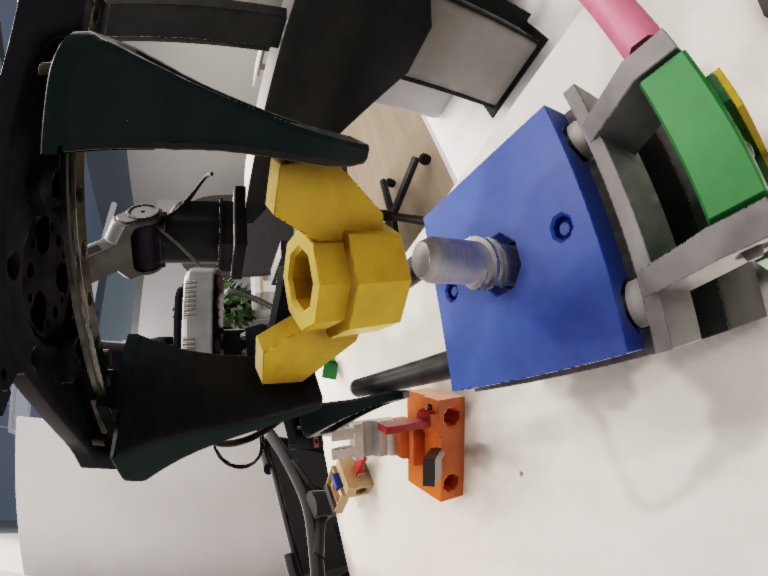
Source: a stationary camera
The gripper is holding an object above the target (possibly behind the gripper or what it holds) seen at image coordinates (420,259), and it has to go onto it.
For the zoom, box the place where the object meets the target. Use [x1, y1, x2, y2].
[250, 130, 490, 370]
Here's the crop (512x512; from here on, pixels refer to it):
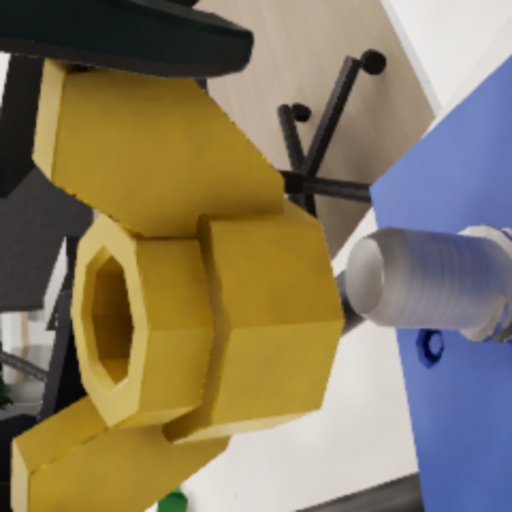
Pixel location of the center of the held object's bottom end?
[273, 309]
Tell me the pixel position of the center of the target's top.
[363, 275]
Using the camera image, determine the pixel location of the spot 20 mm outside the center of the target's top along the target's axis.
[244, 268]
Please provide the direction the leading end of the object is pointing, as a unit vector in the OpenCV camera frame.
[0.84, -0.07, 0.54]
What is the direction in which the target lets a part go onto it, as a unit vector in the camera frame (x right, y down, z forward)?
[0.90, 0.02, 0.43]
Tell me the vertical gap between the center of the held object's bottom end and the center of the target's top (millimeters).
14.0
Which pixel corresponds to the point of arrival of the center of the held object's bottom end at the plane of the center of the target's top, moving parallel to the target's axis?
[354, 312]
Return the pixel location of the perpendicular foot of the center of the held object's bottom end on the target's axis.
[281, 270]
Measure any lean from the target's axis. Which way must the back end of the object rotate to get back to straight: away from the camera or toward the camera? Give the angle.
Away from the camera, 8°
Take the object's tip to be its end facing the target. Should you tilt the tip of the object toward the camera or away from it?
toward
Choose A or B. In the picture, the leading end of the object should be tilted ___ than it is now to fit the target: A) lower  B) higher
A
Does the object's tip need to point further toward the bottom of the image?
Yes
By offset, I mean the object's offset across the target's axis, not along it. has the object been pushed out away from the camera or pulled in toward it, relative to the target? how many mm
pushed out away from the camera, 2.2 mm
